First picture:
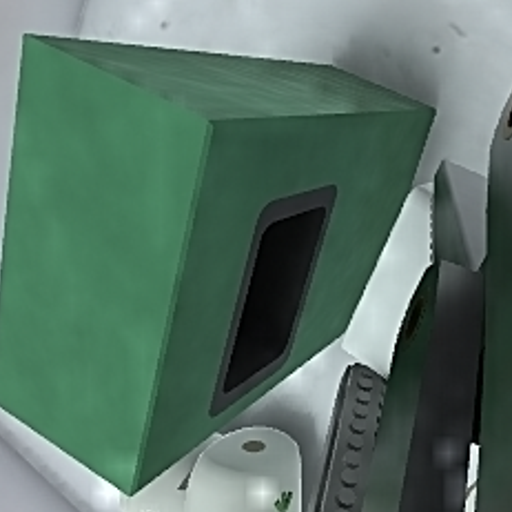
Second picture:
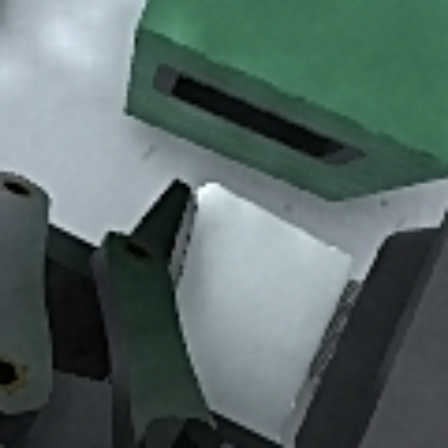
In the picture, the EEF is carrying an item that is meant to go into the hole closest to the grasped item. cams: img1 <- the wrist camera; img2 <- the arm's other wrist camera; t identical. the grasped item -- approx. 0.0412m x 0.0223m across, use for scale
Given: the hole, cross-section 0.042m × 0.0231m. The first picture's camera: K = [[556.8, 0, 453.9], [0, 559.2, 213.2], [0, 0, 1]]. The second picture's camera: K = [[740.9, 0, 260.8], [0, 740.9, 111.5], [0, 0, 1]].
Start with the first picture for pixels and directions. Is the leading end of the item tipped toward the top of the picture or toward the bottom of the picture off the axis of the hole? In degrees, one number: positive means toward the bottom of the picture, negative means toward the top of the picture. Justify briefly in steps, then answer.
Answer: Leading end at (394, 259)
10 mm back along its center line: (431, 282)
If it were straight, that would be at (433, 278)
The difference has a component of 4.5 px toward the bottom of the picture
At about 4.56 px/mm, that's 4.5 / 4.56 = 1.0 mm
Its back end leans asin(1.0 / 10) = 6° that way, so its leading end points toward the top of the picture
Answer: -6
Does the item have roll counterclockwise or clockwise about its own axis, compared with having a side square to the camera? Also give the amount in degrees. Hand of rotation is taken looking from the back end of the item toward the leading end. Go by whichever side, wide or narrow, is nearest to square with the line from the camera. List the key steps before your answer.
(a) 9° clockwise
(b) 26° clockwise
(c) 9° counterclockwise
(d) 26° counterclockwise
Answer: Across its leading end, its midline runs from (360, 332) to (432, 179)
Square to the camera, that would run from (343, 339) to (443, 183)
So it's rolled about 26° counterclockwise
Answer: d
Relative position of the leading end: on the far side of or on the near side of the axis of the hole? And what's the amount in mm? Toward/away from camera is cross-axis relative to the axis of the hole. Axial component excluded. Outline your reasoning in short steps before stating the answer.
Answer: The first picture: leading end at (394, 259), hole at (276, 297)
The second picture: leading end at (275, 223), hole at (254, 119)
Let g be the gap along the axis, d the offset away from the first picture's camera, and s the offset downward in the first picture
s ≈ -19.4 mm
In the first picture it looks 17.9 mm out along the axis: 0.91 g + 0.42 d + 0.03 s = 17.9
In the second picture it looks 14.7 mm across the axis (right is positive): -0.59 d - 0.81 s = 14.7
Solving: g = 19.5 mm, d = 1.7 mm
Answer: far side, 1.7 mm
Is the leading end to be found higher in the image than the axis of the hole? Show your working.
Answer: Leading end at (394, 259), hole at (276, 297)
Gap along the axis ≈ 19.8 mm
Pushed straight in, it lands at (321, 223)
Its miss has a component of 86.9 px toward the top of the picture
Scale that way ≈ 4.48 px/mm
Offset = 86.9 / 4.48 = 19.4 mm
Answer: yes
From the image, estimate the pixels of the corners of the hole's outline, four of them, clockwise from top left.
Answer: (264, 224), (328, 203), (285, 353), (220, 398)
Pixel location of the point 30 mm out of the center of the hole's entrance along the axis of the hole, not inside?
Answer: (391, 360)
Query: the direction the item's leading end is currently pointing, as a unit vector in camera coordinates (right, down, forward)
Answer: [-0.84, -0.49, 0.22]
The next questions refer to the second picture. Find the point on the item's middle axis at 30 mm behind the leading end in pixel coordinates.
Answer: (221, 334)
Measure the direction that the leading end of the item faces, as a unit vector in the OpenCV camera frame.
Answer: [0.44, -0.85, 0.29]
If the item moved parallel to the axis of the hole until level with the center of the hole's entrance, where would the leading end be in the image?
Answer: (302, 151)
